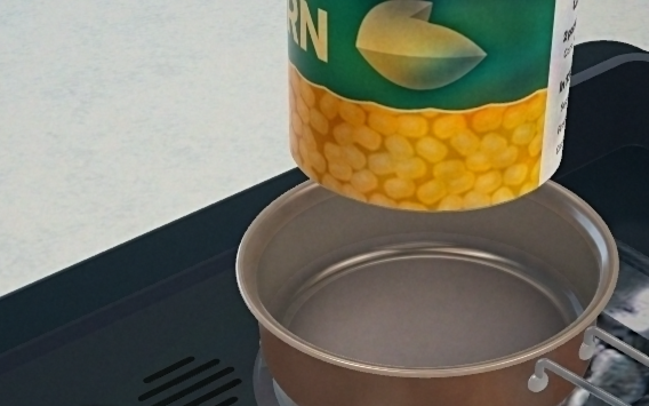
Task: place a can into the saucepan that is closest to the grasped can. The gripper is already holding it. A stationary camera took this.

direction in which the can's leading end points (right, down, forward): [0.01, 0.86, 0.51]
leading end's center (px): [424, 145]

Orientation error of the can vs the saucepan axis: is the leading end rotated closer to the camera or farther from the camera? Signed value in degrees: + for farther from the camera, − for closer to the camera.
-3

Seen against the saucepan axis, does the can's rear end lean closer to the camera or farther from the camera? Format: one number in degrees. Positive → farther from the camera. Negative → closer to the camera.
3

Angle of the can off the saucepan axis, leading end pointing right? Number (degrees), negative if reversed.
-3

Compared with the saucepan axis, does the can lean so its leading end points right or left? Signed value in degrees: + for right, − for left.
-3
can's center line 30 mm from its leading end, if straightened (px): [421, 34]
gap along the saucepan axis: 31.9 mm
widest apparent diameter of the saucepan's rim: 355 px
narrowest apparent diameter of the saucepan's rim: 205 px
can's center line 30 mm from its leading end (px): [429, 30]
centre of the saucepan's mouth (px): [425, 252]
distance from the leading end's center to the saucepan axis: 0.4 mm
